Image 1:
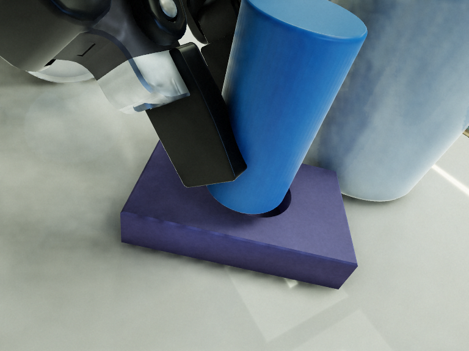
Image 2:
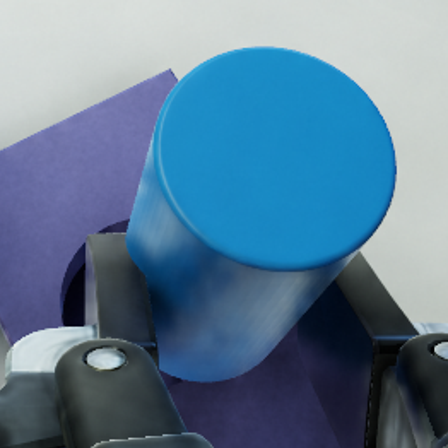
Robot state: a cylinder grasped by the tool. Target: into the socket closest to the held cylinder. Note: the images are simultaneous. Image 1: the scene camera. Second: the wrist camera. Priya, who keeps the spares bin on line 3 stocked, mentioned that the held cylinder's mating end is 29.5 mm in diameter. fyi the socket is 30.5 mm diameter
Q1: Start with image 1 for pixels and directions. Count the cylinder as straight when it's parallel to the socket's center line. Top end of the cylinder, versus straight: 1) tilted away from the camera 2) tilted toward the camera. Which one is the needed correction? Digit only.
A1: 1
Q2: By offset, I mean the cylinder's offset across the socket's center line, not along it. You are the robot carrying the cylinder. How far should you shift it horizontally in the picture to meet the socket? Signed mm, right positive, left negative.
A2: +4 mm
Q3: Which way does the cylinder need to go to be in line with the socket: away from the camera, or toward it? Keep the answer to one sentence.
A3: It needs to go away from the camera.
